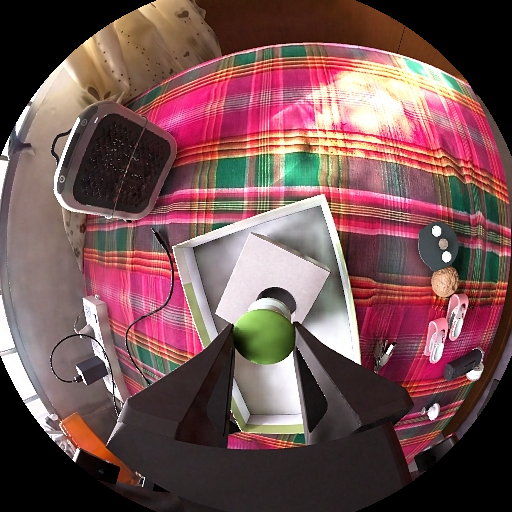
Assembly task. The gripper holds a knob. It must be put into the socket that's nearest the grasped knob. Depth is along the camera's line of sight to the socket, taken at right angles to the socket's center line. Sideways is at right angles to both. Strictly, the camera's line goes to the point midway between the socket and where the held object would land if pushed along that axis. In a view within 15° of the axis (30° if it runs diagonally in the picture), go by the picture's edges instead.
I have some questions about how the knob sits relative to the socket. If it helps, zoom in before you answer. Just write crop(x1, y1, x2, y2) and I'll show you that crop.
crop(230, 250, 330, 350)
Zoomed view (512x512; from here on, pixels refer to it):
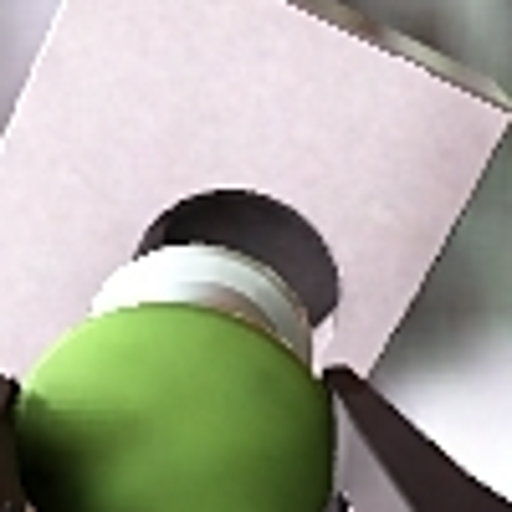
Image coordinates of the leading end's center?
(198, 351)
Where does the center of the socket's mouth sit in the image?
(232, 294)
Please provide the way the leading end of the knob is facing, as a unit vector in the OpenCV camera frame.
[0.15, -0.07, 0.99]
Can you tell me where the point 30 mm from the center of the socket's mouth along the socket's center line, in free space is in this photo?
(187, 367)
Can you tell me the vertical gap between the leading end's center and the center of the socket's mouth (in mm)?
19.4
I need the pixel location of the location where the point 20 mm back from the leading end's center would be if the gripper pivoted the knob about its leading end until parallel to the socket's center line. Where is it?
(159, 412)
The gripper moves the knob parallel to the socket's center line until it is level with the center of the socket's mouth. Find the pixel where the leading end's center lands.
(225, 306)
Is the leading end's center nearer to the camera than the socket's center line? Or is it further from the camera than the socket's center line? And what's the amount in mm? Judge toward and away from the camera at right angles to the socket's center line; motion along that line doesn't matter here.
2.3 mm further
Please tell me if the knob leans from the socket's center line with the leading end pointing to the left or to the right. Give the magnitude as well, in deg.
7.1 degrees left
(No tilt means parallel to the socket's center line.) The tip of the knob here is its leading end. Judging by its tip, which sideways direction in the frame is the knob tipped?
Left
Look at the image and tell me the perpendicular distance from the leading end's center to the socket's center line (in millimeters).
2.3
